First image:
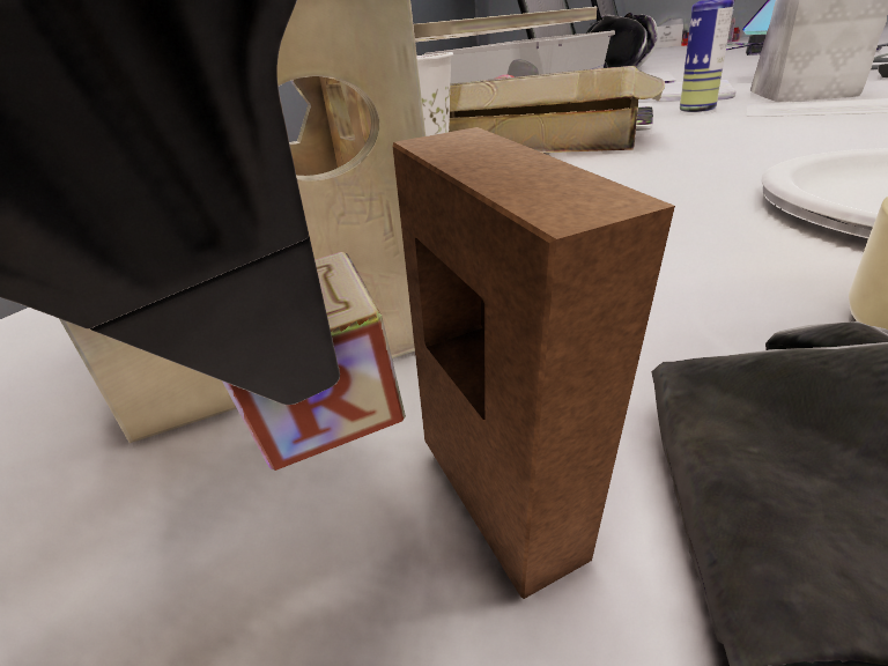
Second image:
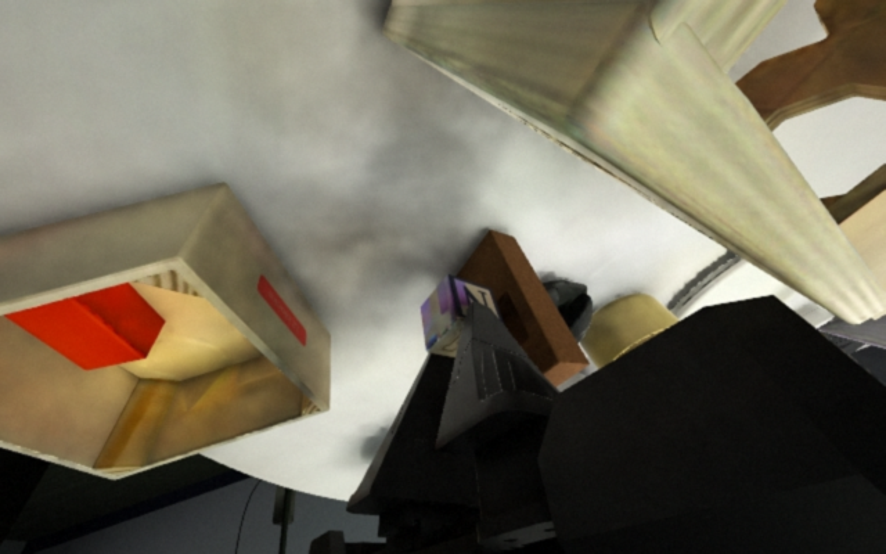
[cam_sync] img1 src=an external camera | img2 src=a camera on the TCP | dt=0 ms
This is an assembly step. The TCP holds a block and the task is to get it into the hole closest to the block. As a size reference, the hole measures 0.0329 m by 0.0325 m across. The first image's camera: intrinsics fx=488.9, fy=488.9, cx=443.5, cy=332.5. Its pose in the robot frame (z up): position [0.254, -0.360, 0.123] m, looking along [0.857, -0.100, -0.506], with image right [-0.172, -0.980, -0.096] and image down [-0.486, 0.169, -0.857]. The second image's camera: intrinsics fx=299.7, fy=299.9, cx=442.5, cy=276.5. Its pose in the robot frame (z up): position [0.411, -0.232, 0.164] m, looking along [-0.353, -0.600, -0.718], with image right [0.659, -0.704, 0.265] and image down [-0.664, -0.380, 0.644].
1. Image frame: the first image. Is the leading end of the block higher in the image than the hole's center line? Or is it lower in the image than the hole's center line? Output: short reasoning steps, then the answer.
Leading end at (376, 333), hole at (449, 327)
Gap along the axis ≈ 16.2 mm
Pushed straight in, it lands at (441, 313)
Its miss has a component of 15.6 px up in the image
Scale that way ≈ 4.29 px/mm
Offset = 15.6 / 4.29 = 3.6 mm
Answer: Higher
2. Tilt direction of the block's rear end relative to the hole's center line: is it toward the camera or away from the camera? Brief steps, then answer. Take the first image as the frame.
If it were straight, the block would be seen about 78° from end-on
It's seen about 84° from end-on
Its rear end leans 84 - 78 = 6° away from the camera, so its leading end points toward the camera
Answer: Away
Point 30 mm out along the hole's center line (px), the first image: (322, 368)
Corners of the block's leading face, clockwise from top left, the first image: (346, 248), (382, 314), (408, 421), (372, 346)
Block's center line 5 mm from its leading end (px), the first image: (355, 340)
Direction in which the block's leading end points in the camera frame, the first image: [0.92, -0.32, 0.23]
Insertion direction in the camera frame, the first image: [0.90, -0.30, 0.33]
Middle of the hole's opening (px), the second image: (500, 329)
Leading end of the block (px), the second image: (482, 324)
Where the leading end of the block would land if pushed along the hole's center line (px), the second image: (505, 327)
